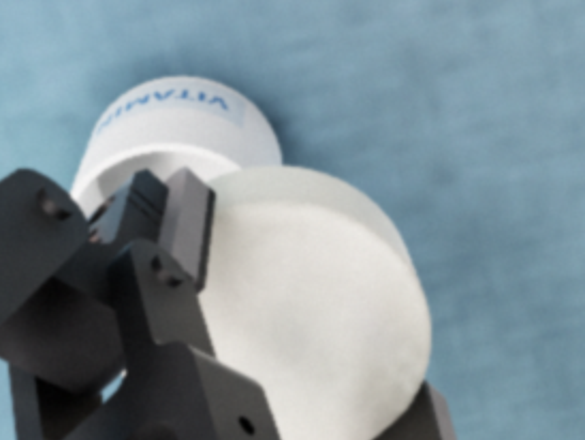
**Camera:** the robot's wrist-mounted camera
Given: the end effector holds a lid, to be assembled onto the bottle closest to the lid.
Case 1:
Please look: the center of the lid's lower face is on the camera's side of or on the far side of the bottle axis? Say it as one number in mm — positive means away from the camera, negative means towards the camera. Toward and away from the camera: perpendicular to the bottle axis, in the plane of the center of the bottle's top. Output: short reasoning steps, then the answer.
Leading end at [273, 295], bottle at [170, 246]
Gap along the axis ≈ 32.1 mm
Pushed straight on, it lands at [273, 221]
Its miss has a component of 34.1 px towards the camera
Scale that way ≈ 4.15 px/mm
Offset = 34.1 / 4.15 = 8.2 mm
So: -8.2
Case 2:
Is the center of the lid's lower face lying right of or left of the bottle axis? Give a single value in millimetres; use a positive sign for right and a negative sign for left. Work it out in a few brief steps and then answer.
Leading end at [273, 295], bottle at [170, 246]
Gap along the axis ≈ 32.1 mm
Pushed straight on, it lands at [273, 221]
Its miss has a component of 100.1 px right
Scale that way ≈ 4.63 px/mm
Offset = 100.1 / 4.63 = 21.6 mm
So: +21.6
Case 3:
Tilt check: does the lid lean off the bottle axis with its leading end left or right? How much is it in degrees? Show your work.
Leading end at [273, 295]
10 mm back along its center line: [274, 321]
If it were straight, that would be at [274, 322]
The difference has a component of 0.7 px right
At about 5.53 px/mm, that's 0.7 / 5.53 = 0.1 mm
Its tail end leans asin(0.1 / 10) = 1° that way, so its leading end points left
So: 1 degree left
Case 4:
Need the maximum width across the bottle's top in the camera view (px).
225
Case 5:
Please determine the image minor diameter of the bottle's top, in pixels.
199
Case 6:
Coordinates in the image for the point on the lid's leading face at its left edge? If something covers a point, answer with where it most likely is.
[132, 284]
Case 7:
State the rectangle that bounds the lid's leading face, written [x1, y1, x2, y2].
[132, 164, 412, 413]
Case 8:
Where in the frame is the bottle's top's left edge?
[56, 237]
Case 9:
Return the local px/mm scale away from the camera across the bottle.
4.1
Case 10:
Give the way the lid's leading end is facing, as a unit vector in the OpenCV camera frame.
[-0.06, -0.37, 0.93]
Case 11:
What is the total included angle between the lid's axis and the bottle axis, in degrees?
1
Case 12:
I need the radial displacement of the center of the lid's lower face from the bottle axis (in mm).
23.1
